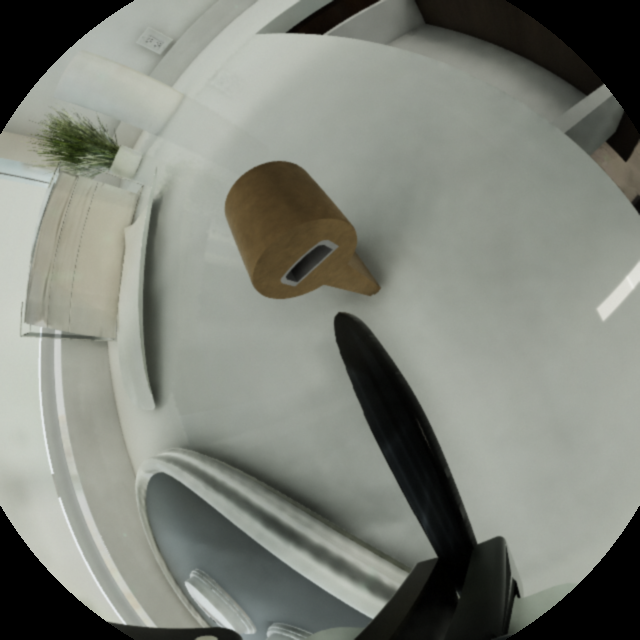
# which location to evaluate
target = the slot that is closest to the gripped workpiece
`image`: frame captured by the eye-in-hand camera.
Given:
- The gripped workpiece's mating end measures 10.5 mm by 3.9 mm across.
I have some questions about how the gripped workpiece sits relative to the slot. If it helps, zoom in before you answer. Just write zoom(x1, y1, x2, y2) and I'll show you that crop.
zoom(200, 140, 500, 440)
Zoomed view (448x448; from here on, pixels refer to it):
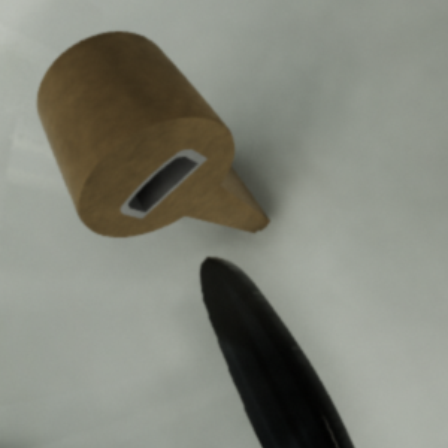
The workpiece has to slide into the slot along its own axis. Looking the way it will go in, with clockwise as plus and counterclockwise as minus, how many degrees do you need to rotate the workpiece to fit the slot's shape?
+10°
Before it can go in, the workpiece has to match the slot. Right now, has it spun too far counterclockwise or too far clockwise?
counterclockwise
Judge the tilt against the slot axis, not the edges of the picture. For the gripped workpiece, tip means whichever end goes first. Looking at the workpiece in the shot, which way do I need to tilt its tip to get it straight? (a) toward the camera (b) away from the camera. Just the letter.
a
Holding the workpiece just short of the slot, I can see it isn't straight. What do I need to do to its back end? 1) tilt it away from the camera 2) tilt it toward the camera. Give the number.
1
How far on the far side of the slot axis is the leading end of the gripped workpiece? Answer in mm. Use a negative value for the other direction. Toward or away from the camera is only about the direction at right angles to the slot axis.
8.1
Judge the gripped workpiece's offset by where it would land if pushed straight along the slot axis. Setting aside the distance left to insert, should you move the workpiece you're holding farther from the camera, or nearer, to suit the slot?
Nearer
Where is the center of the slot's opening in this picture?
(160, 184)
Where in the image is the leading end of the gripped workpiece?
(207, 259)
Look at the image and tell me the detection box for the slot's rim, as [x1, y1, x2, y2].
[129, 156, 198, 212]
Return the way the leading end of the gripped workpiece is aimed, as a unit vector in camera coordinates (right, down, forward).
[-0.42, -0.82, 0.38]
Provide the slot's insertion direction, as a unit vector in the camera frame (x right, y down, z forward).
[-0.45, -0.82, 0.36]
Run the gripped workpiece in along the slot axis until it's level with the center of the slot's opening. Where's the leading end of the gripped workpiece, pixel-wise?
(175, 205)
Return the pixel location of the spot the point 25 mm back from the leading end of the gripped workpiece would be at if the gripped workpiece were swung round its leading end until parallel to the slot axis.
(285, 396)
